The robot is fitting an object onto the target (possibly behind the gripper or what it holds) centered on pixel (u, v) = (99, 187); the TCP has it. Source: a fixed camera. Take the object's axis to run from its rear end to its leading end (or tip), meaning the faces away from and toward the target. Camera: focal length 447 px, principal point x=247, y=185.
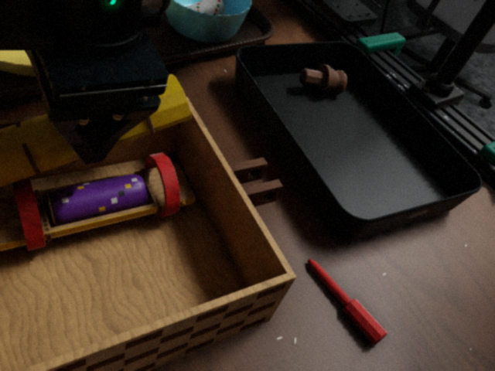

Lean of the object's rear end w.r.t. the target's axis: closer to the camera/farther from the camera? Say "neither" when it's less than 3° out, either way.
closer
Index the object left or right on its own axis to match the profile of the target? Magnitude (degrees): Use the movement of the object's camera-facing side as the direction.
left, 1.2°
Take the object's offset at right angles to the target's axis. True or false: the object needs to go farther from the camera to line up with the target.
False
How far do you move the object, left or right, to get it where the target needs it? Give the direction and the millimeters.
6 mm right
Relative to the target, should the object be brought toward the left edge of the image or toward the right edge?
It should be brought toward the right edge.
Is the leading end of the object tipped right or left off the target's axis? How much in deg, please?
right, 12.5°
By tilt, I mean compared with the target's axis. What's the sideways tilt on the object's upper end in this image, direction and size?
Left, 12.5°
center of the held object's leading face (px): x=89, y=132
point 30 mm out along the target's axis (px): x=98, y=160
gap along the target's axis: 32 mm
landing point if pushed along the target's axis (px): x=90, y=161
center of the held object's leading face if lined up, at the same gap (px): x=98, y=158
